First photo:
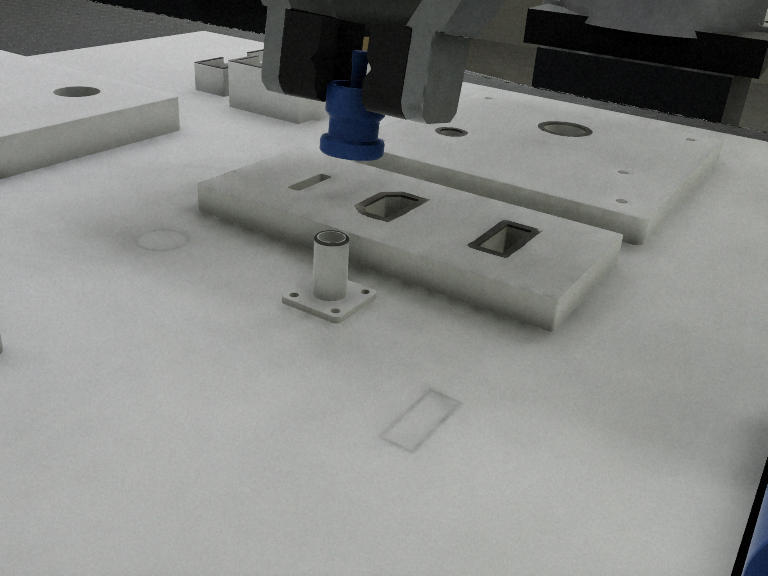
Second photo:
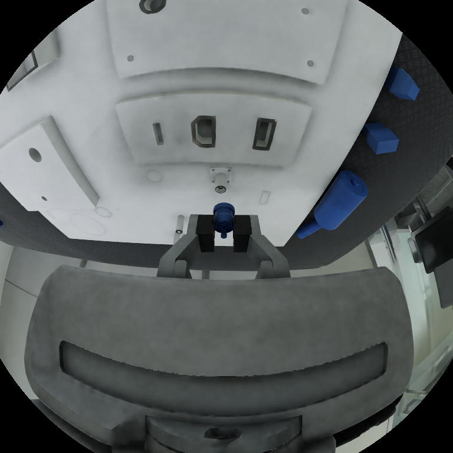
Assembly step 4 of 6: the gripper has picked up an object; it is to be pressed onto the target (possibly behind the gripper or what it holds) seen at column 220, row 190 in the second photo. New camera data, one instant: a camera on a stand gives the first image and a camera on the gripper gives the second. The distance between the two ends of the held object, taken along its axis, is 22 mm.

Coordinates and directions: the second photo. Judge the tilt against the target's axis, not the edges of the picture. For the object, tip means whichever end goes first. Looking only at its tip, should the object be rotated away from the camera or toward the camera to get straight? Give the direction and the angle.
Toward the camera, 6°
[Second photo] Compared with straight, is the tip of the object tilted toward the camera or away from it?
The tip is tilted 6° away from the camera.
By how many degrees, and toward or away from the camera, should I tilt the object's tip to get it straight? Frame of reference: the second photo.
6 degrees, toward the camera.
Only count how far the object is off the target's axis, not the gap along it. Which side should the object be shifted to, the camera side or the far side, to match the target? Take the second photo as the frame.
The far side, 3.1 mm.
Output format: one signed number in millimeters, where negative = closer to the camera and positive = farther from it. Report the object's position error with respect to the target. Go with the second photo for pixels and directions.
-3.1
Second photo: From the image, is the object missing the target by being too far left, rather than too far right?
No
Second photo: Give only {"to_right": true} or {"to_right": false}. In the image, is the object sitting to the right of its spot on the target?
{"to_right": true}
